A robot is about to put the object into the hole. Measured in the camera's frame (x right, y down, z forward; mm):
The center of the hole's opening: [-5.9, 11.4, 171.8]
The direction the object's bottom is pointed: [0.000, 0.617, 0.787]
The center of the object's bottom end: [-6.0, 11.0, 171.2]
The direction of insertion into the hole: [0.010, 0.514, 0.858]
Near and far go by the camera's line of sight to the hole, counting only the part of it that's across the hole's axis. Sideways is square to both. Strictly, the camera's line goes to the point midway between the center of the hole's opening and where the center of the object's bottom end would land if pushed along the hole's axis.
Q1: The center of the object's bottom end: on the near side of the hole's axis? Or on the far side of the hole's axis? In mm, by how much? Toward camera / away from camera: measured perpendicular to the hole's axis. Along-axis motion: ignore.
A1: Far side, 0.1 mm
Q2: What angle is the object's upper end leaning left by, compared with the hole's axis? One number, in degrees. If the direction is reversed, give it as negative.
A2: -1
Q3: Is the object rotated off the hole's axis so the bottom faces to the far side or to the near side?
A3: Near side
